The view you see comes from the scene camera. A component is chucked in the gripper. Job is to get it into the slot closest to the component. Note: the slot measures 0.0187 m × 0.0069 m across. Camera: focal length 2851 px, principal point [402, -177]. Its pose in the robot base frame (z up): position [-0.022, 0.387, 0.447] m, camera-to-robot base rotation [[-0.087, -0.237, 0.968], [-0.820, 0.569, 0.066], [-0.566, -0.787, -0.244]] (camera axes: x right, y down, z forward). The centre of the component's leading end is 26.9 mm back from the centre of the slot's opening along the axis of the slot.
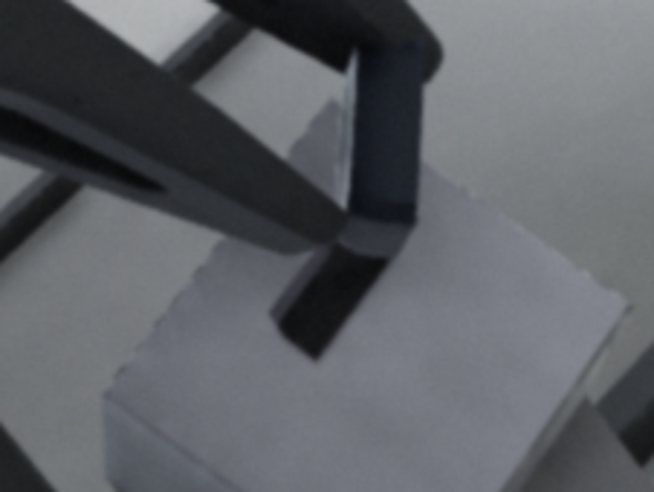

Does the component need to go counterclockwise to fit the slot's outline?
No
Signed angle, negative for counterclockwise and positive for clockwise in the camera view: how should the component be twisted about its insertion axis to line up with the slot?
32°
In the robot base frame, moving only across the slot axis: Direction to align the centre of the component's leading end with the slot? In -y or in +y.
+y
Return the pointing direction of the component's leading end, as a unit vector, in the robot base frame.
[0.83, 0.34, -0.43]
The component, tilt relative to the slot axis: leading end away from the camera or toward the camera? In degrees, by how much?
away, 6°
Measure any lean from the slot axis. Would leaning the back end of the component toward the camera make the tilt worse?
Yes
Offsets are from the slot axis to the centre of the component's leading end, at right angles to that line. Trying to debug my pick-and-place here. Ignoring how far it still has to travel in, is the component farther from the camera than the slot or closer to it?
Farther
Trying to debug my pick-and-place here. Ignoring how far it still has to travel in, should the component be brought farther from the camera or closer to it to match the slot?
Closer
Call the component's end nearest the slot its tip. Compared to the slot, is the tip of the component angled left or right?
Left.
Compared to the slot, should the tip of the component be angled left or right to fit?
Right.
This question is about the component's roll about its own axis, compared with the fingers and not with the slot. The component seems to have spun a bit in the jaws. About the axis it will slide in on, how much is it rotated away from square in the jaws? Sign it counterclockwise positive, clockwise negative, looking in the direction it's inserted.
27°
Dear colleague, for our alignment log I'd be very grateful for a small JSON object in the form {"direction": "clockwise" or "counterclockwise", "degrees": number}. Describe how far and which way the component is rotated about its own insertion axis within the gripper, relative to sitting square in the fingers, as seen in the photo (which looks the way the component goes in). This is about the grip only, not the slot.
{"direction": "counterclockwise", "degrees": 27}
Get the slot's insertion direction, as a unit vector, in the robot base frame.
[0.77, 0.38, -0.52]
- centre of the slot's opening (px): [341, 270]
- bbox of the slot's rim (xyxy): [273, 194, 418, 361]
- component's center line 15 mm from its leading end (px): [383, 130]
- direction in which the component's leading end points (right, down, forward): [-0.11, 0.34, 0.93]
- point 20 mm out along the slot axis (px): [354, 208]
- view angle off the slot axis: 18°
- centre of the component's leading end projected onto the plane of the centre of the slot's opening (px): [348, 254]
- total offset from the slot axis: 1.8 mm
